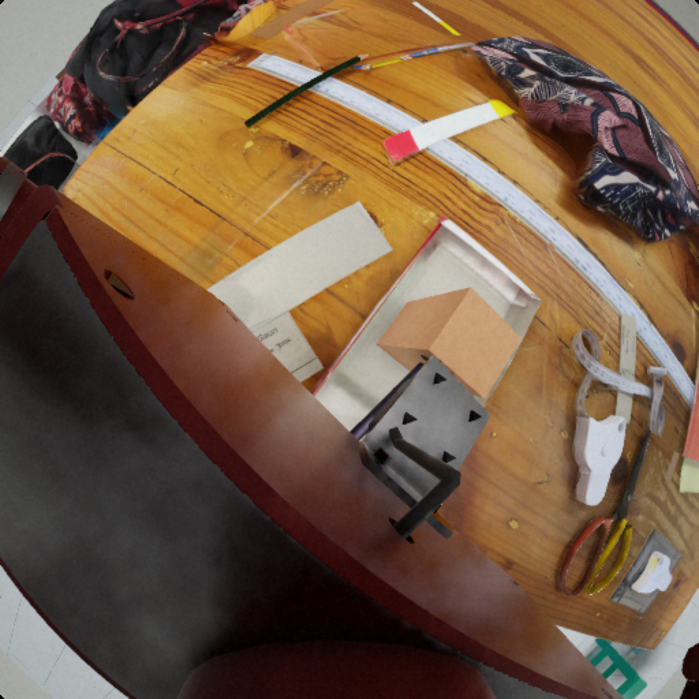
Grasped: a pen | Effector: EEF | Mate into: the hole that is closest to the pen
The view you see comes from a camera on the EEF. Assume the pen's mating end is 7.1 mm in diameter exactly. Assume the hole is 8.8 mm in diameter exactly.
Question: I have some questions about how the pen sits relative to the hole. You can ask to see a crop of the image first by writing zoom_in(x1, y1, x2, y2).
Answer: zoom_in(360, 290, 500, 430)
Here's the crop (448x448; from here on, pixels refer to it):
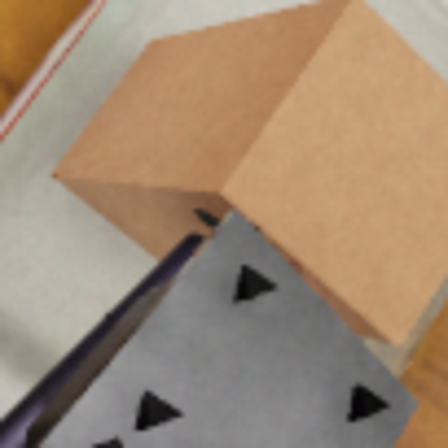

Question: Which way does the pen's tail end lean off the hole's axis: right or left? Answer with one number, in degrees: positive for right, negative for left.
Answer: -8

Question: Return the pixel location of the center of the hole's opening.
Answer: x=219, y=227

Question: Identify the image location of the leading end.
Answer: x=206, y=242

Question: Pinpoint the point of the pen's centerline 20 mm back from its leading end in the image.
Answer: x=122, y=329

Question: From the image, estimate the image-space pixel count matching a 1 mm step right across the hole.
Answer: 6.1

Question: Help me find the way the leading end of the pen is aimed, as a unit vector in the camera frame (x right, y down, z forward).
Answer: [0.71, -0.70, 0.05]

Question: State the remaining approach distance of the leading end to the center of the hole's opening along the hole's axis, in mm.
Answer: 3.0 mm

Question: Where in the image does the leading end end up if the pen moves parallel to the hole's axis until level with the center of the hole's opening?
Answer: x=217, y=228

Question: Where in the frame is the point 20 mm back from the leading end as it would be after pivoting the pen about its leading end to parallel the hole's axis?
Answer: x=136, y=340
